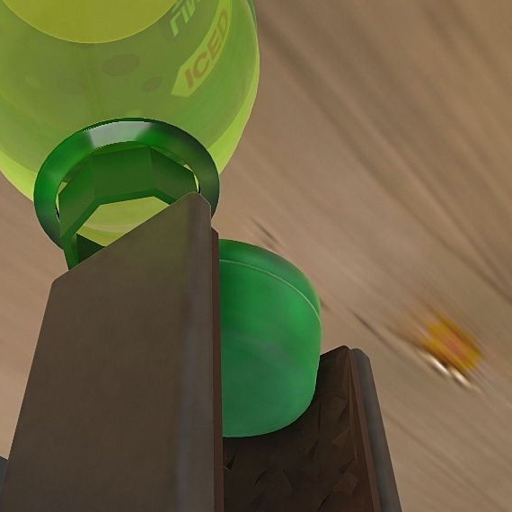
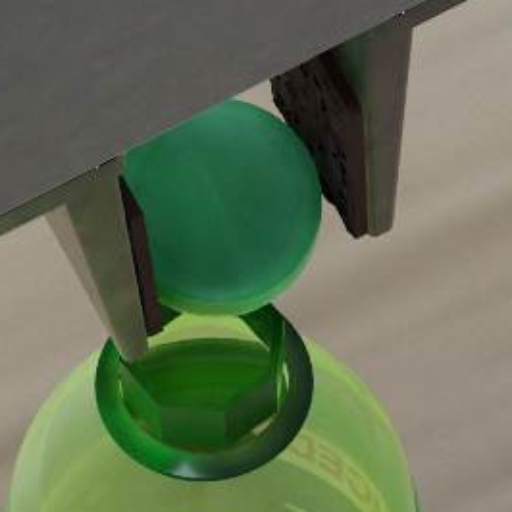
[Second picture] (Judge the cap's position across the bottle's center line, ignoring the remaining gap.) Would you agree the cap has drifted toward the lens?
No
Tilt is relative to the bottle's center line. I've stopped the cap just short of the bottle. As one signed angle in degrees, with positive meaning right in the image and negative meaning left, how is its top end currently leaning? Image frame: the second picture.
2°
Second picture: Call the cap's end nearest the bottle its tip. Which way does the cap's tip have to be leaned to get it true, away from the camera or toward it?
Toward
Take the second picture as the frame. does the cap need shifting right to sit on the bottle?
no
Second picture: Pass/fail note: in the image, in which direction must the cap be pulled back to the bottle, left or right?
Left
